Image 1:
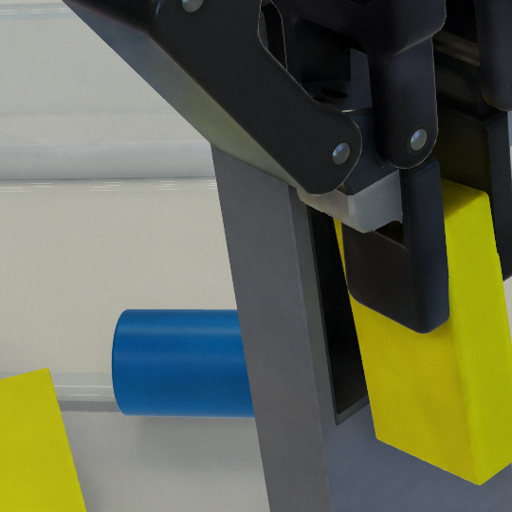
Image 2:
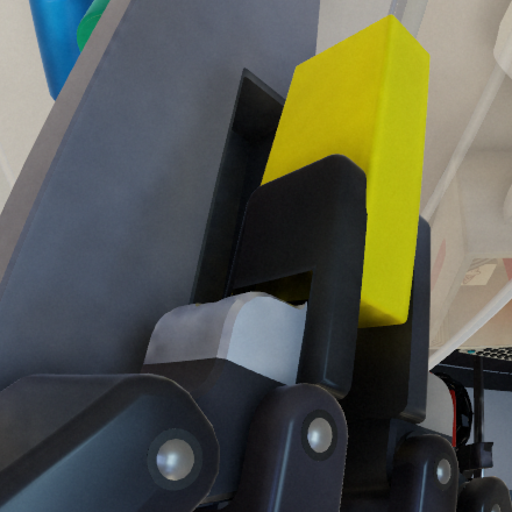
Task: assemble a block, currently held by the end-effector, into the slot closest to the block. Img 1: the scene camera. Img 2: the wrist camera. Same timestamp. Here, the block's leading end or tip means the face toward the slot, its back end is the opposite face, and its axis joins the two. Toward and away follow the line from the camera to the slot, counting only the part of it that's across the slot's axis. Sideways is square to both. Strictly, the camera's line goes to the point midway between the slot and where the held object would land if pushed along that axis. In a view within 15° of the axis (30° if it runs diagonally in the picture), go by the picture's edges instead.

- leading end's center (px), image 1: [376, 302]
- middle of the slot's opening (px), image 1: [354, 275]
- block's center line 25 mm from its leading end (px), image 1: [469, 338]
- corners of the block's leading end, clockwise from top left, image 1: [325, 189], [378, 157], [424, 405], [375, 440]
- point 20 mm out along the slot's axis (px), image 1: [427, 314]
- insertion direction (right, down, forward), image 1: [-0.63, -0.34, 0.70]
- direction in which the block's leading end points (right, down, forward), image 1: [-0.60, -0.22, 0.77]
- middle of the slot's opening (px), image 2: [253, 202]
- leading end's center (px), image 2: [288, 188]
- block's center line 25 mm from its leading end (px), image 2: [385, 154]
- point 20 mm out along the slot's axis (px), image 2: [325, 168]
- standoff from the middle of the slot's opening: 8 mm
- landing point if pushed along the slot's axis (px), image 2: [261, 200]
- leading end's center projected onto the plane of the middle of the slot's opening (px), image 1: [348, 286]

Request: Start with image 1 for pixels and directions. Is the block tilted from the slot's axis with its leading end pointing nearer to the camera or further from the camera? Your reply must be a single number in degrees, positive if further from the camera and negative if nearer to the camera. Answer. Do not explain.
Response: 6

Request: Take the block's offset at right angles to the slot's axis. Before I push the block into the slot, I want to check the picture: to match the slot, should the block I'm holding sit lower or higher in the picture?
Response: higher

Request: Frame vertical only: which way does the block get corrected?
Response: Toward the top

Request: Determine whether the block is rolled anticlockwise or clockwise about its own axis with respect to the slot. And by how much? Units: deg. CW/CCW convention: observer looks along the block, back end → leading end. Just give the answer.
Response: clockwise, 2°

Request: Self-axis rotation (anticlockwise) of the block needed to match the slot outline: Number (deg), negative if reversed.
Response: 2

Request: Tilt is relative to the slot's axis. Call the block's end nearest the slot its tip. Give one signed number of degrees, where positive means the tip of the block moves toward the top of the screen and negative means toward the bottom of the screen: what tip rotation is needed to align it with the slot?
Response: 5
